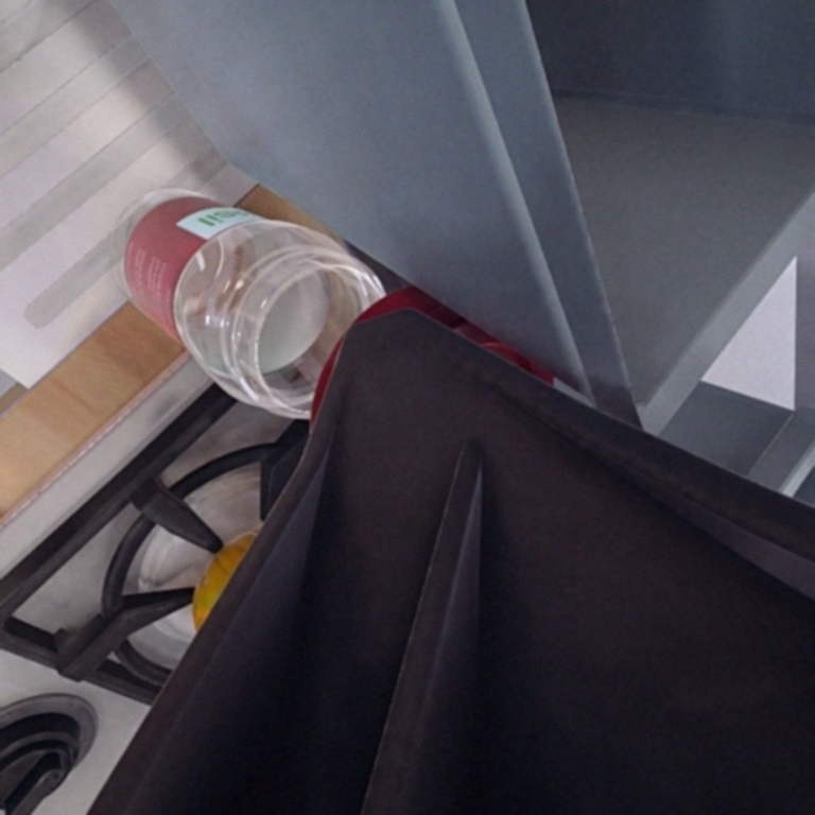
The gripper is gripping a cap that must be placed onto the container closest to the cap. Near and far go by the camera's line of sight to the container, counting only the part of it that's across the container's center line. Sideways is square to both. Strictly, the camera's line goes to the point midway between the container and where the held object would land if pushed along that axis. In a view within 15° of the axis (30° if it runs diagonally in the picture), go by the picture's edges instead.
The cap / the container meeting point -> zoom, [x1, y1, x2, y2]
[200, 180, 550, 530]
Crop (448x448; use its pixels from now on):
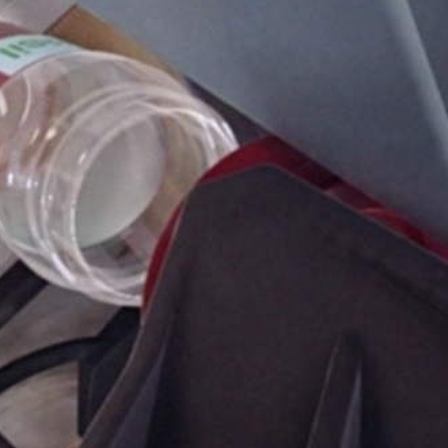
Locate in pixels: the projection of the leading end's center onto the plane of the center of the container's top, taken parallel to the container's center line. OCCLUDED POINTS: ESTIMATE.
(166, 216)
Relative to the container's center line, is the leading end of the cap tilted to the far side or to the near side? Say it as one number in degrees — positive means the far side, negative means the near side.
-0.8
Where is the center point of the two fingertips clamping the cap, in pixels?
(313, 275)
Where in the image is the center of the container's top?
(161, 208)
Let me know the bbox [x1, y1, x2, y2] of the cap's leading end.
[139, 130, 376, 410]
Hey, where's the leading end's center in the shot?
(270, 278)
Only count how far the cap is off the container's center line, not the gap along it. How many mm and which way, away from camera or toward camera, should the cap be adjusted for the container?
2 mm toward the camera.
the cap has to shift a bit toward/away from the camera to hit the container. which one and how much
toward, 2 mm
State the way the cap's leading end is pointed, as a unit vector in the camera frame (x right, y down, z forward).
[-0.62, -0.38, 0.69]
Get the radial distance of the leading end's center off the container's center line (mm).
2 mm
